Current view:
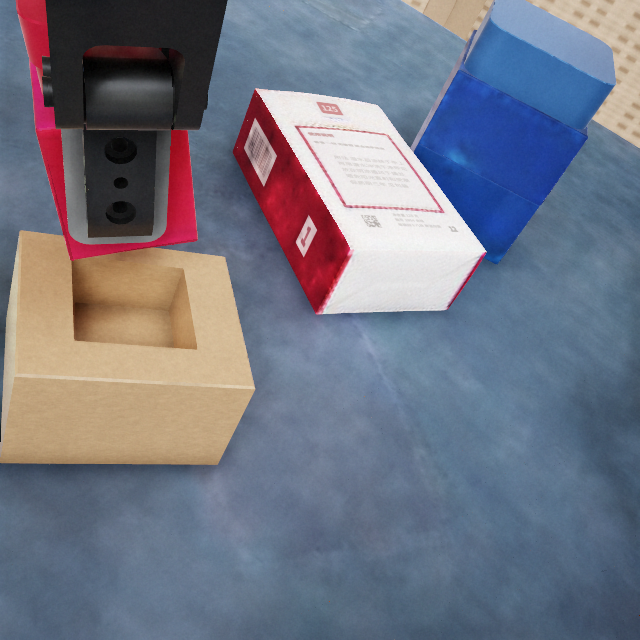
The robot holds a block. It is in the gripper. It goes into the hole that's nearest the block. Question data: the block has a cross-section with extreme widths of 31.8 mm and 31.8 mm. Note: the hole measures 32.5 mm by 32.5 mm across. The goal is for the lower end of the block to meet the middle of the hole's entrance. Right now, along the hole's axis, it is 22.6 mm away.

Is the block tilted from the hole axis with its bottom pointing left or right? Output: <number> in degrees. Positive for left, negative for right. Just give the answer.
-19
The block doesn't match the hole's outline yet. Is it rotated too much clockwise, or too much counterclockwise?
It's rotated too much counterclockwise.
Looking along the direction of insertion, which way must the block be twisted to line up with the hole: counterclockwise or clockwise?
clockwise
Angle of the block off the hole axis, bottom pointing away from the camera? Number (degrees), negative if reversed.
5
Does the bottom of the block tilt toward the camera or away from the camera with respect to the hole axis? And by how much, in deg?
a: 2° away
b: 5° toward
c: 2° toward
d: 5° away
d
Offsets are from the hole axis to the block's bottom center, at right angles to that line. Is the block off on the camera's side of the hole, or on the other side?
the other side
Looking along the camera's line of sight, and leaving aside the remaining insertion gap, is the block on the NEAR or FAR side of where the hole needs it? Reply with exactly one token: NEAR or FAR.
FAR
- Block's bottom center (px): (127, 212)
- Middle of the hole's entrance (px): (133, 301)
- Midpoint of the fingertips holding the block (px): (109, 163)
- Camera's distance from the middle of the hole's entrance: 21.5 cm
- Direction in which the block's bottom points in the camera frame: [-0.05, 0.67, 0.74]
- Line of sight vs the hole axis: 47°
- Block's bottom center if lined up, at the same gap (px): (151, 240)
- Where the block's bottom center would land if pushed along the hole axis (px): (111, 273)
